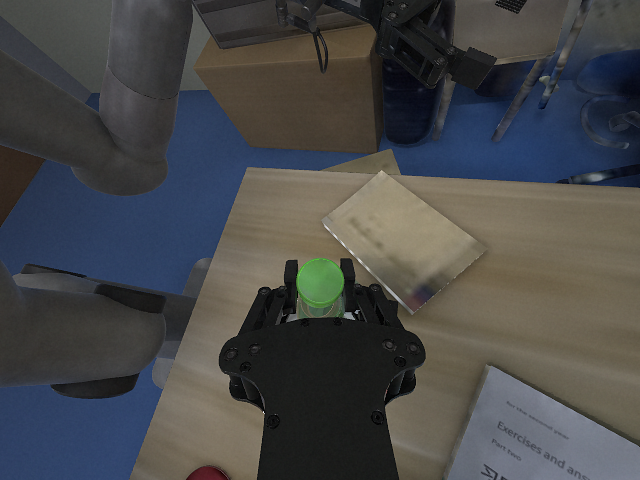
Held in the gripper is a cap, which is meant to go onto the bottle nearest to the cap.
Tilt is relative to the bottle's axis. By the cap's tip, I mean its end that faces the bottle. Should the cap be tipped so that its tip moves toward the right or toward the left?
Its tip should move toward the right.

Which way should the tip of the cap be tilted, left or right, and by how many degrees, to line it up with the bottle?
Right, 15 degrees

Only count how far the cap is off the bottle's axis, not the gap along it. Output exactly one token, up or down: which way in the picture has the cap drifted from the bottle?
up

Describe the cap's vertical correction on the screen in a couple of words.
Move it down

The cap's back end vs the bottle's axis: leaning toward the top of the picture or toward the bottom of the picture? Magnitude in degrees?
1° down

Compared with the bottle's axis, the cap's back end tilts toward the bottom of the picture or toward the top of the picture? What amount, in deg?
1° down
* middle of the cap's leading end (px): (319, 285)
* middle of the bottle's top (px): (317, 300)
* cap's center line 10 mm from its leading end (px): (319, 282)
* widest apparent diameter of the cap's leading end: 45 px
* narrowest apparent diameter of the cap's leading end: 44 px
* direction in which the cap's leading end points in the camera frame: [0.00, 0.35, 0.94]
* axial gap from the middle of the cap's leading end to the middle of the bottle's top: 4.7 mm
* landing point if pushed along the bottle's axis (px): (321, 286)
